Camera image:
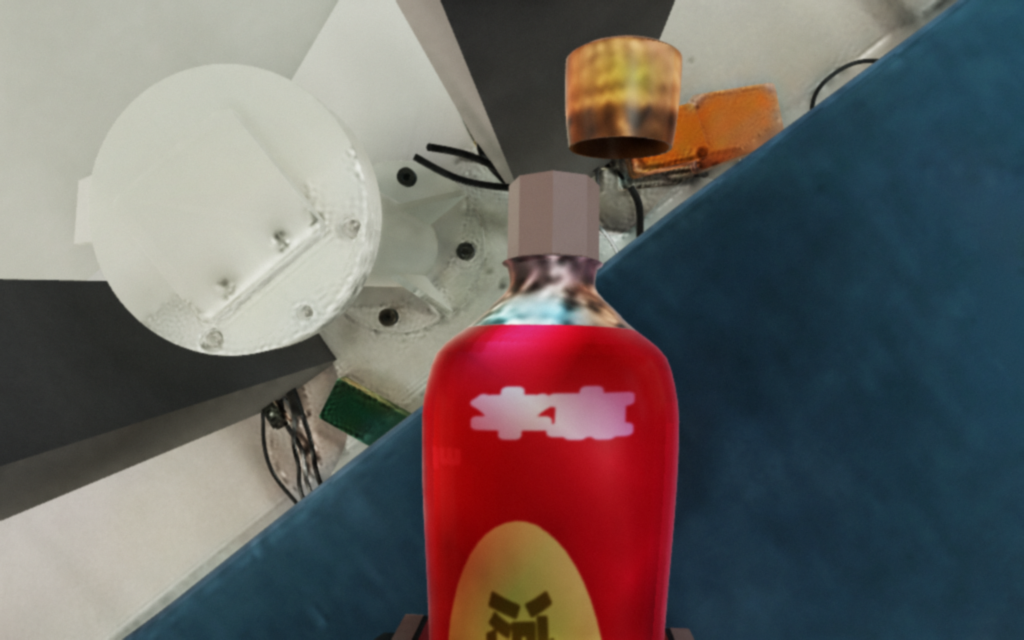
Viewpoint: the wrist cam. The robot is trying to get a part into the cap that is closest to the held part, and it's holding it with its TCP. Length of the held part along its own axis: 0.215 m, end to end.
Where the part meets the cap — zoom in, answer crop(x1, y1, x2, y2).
crop(270, 100, 710, 540)
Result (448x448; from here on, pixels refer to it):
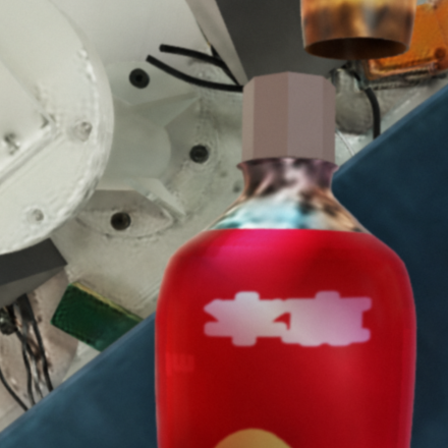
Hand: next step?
Tilt the part's back end 8° away from the camera, pivoting on its leading end. Move the part 17.6 mm right. Then push it straight in.
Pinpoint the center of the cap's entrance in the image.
(356, 49)
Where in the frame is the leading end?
(289, 87)
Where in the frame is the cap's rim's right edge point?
(406, 49)
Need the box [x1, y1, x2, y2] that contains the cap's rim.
[307, 37, 406, 59]
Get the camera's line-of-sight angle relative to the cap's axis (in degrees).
77°
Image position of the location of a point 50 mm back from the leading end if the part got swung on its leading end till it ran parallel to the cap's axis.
(282, 270)
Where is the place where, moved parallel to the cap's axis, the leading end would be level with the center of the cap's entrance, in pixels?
(290, 49)
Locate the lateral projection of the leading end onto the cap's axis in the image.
(354, 87)
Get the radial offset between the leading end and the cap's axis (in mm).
17.7 mm
